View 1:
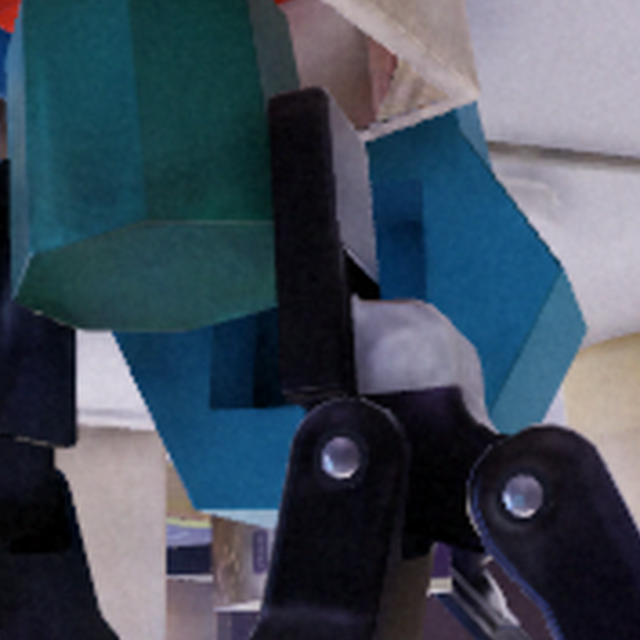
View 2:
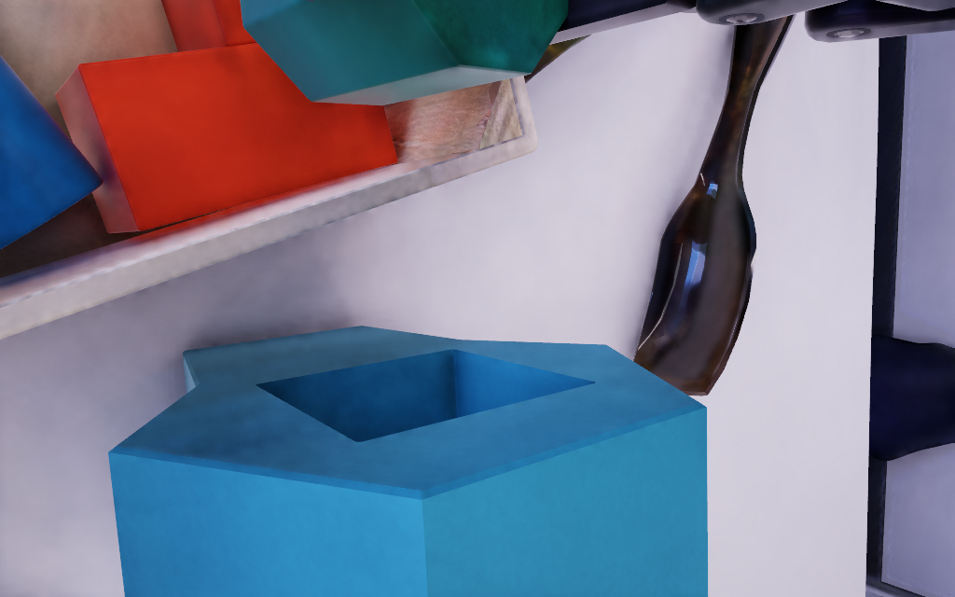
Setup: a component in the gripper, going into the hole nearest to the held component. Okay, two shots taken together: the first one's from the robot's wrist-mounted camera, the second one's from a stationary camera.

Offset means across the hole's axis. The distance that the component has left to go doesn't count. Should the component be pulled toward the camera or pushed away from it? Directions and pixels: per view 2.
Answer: pulled

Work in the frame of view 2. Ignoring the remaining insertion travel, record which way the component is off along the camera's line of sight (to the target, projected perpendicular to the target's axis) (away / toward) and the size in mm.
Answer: Away, 1.3 mm

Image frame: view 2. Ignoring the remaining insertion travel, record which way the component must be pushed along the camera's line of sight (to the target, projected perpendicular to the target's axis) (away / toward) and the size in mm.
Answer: Toward, 1.3 mm

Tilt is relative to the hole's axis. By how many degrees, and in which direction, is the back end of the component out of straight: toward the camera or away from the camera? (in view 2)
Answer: 3°, toward the camera

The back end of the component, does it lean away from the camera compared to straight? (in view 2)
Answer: No

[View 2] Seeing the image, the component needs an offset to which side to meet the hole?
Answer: The left
